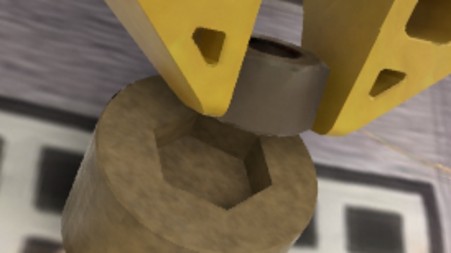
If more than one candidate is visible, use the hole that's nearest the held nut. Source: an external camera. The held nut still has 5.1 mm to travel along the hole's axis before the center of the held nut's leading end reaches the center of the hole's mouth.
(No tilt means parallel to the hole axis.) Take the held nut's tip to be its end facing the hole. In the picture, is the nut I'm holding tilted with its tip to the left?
No
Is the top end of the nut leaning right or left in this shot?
Left.
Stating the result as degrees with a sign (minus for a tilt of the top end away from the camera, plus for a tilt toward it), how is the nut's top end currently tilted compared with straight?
-25°
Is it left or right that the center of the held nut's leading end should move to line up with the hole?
Left
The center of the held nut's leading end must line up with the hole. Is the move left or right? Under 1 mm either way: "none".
Left
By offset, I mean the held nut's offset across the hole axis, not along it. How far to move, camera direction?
8.3 mm toward the camera.
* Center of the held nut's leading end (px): (253, 117)
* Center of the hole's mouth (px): (213, 157)
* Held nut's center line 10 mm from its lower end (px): (267, 63)
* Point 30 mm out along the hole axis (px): (281, 35)
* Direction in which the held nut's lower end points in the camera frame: [-0.29, 0.91, 0.31]
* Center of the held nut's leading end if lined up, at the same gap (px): (224, 138)
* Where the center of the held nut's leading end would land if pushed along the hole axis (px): (243, 135)
